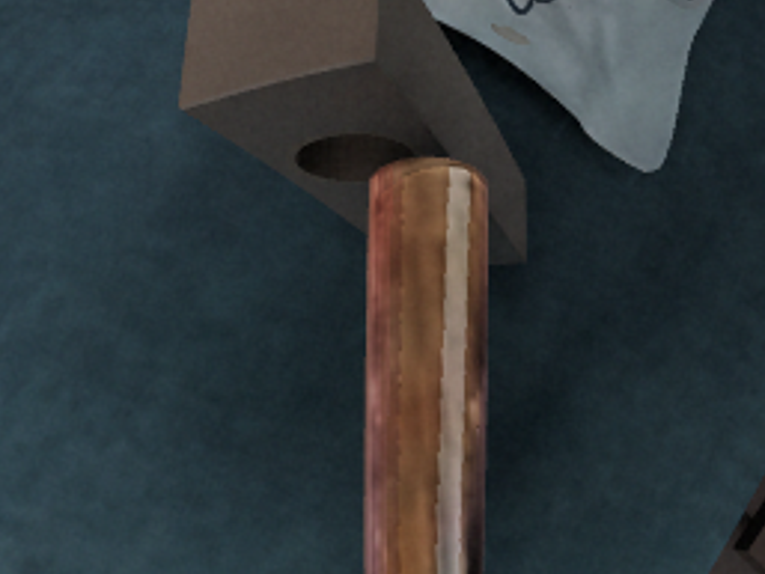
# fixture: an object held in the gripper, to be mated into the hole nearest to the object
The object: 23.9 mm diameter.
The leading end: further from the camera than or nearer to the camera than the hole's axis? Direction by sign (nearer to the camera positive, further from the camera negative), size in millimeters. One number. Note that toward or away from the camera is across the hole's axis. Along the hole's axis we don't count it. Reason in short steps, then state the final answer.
Leading end at [428, 176], hole at [355, 159]
Gap along the axis ≈ 8.4 mm
Pushed straight in, it lands at [428, 141]
Its miss has a component of 17.8 px nearer to the camera
Scale that way ≈ 1.88 px/mm
Offset = 17.8 / 1.88 = 9.5 mm
Answer: 9.5
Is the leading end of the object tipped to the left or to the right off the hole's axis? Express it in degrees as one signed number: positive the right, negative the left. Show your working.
Leading end at [428, 176]
50 mm back along its center line: [425, 407]
If it were straight, that would be at [427, 407]
The difference has a component of 1.4 px to the left
At about 5.07 px/mm, that's 1.4 / 5.07 = 0.3 mm
Its back end leans asin(0.3 / 50) = 0° that way
Answer: 0
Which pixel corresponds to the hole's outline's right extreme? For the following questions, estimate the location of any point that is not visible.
[415, 159]
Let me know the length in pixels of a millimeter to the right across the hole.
4.6
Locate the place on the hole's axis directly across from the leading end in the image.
[354, 192]
